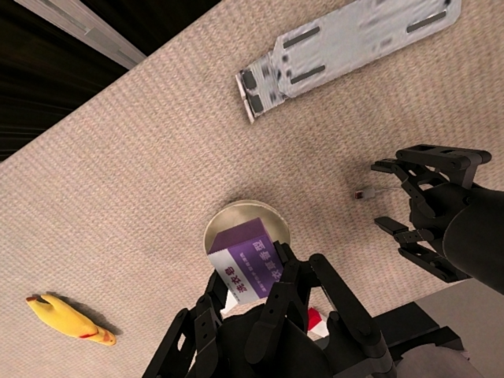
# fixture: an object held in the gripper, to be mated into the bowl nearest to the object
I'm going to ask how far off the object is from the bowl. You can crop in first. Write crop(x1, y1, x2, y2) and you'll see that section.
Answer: crop(160, 170, 320, 330)
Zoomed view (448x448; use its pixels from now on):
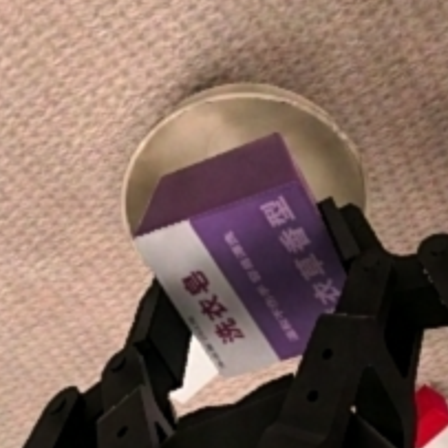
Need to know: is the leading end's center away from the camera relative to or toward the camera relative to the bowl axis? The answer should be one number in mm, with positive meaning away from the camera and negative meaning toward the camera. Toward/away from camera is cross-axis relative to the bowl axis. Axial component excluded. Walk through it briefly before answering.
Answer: Leading end at [252, 214], bowl at [246, 209]
Gap along the axis ≈ 9.8 mm
Pushed straight in, it lands at [252, 201]
Its miss has a component of 8.0 px toward the camera
Scale that way ≈ 1.8 px/mm
Offset = 8.0 / 1.8 = 4.4 mm
Answer: -4.4
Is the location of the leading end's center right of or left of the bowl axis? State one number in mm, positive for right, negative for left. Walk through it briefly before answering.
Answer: Leading end at [252, 214], bowl at [246, 209]
Gap along the axis ≈ 9.8 mm
Pushed straight in, it lands at [252, 201]
Its miss has a component of 6.2 px right
Scale that way ≈ 2.08 px/mm
Offset = 6.2 / 2.08 = 3.0 mm
Answer: 3.0
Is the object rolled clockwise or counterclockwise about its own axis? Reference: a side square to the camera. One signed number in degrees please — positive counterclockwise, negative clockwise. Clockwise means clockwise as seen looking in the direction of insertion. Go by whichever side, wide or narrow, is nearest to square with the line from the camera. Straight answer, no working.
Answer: 29
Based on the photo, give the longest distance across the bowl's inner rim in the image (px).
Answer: 240 px
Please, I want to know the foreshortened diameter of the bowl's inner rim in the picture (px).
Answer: 207 px
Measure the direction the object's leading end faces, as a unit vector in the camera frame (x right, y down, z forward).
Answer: [0.02, -0.27, 0.96]
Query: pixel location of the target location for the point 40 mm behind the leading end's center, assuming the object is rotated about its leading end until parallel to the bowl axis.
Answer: [252, 283]
